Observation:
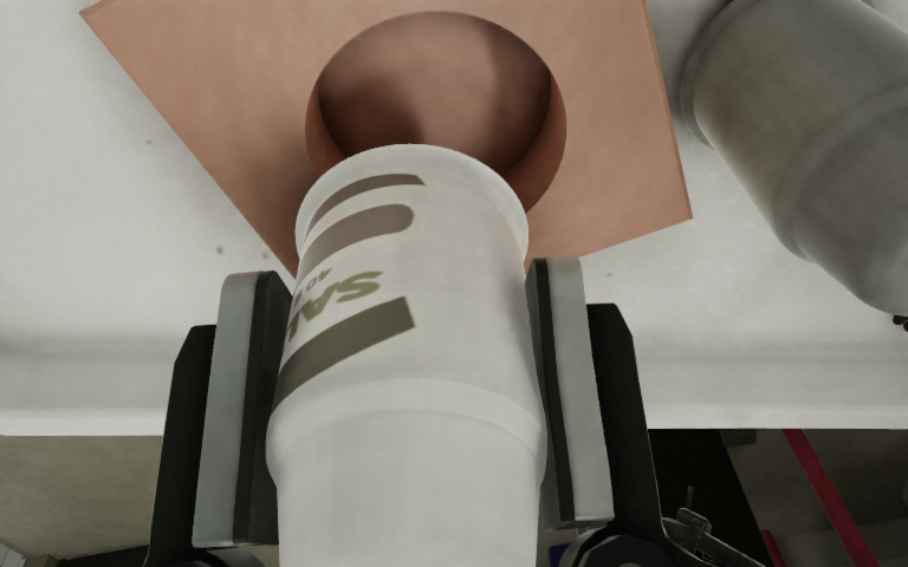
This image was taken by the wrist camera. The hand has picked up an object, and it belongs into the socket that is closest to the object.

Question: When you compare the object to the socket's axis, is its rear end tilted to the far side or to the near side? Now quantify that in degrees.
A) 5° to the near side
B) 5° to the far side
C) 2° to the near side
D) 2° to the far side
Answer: D

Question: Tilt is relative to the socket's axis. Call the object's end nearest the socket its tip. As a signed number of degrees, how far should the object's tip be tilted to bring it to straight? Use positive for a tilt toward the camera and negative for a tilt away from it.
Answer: -2°

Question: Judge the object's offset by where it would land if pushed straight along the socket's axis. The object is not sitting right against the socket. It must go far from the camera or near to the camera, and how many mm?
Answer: Near to the camera, by 15.9 mm.

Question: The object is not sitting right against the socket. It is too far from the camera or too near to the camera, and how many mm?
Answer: Too far from the camera, by 15.9 mm.

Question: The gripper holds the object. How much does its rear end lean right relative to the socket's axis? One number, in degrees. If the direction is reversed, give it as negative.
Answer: 0
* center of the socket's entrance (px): [436, 144]
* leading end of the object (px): [413, 238]
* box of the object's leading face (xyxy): [299, 140, 524, 315]
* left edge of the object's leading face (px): [300, 239]
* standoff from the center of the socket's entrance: 8.5 mm
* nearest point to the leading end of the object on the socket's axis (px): [437, 168]
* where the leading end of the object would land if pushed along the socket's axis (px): [413, 213]
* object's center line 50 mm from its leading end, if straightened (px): [410, 461]
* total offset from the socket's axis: 16.6 mm
